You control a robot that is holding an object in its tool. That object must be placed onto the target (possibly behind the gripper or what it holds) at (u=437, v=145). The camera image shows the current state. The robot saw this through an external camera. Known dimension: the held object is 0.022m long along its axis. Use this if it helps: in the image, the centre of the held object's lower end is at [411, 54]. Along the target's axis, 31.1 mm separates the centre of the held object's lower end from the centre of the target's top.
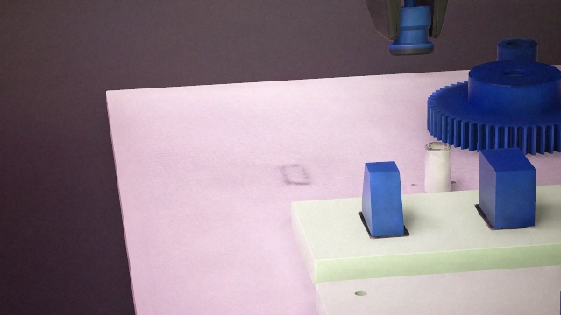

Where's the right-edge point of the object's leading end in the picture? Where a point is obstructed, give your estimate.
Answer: [434, 53]
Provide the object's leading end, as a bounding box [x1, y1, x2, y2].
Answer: [388, 52, 434, 55]
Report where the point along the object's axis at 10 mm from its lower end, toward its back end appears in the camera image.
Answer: [410, 22]
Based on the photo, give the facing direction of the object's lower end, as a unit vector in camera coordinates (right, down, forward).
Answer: [0.05, 0.99, 0.10]
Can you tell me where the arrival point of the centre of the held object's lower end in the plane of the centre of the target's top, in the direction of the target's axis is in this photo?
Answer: [411, 147]
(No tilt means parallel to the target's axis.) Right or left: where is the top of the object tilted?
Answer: left
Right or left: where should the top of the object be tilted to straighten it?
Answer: right
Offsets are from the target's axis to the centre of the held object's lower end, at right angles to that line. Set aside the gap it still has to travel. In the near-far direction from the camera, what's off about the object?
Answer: It's too near the camera.
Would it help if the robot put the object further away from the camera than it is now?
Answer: Yes
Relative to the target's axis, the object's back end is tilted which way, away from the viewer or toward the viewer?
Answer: away
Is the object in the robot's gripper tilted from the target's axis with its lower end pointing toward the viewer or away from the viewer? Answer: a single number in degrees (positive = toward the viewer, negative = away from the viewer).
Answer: +13
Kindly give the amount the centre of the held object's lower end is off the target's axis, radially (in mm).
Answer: 8.8
